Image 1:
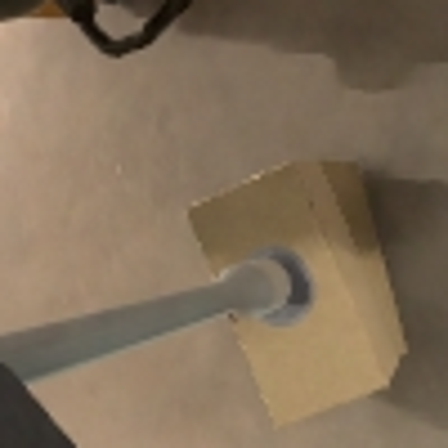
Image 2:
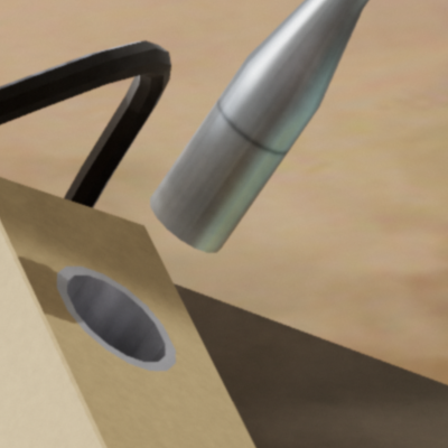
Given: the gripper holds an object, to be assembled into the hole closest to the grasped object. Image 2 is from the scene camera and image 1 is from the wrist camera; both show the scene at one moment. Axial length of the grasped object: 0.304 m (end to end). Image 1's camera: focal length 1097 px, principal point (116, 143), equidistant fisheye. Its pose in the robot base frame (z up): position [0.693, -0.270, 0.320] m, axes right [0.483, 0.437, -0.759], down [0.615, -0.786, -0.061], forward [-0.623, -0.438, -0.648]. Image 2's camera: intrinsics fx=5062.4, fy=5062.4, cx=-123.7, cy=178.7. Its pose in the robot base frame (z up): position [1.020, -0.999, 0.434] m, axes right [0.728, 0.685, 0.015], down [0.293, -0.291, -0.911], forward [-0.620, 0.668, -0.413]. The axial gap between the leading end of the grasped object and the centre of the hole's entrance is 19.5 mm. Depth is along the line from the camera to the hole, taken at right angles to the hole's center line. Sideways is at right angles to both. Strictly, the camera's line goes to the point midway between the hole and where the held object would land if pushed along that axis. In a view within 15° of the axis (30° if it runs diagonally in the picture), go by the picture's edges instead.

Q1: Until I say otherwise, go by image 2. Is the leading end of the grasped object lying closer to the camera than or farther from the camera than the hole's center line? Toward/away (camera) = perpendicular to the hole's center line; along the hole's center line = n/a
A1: Farther

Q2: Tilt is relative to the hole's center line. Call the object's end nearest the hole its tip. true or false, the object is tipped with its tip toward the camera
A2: true

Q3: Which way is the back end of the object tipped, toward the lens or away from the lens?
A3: Away from the lens

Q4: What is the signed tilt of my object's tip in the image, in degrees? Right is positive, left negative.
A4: 3°
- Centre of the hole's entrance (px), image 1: (277, 286)
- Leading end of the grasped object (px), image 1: (267, 284)
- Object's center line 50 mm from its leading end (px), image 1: (221, 292)
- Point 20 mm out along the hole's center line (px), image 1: (264, 294)
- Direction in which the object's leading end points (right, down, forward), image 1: [0.35, 0.08, 0.93]
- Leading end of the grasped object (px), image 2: (184, 224)
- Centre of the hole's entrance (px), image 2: (116, 318)
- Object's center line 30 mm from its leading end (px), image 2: (281, 79)
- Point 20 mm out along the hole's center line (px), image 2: (182, 228)
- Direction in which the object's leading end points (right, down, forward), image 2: [-0.50, 0.79, 0.37]
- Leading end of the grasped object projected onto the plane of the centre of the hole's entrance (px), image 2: (120, 312)
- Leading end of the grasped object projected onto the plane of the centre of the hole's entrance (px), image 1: (279, 277)
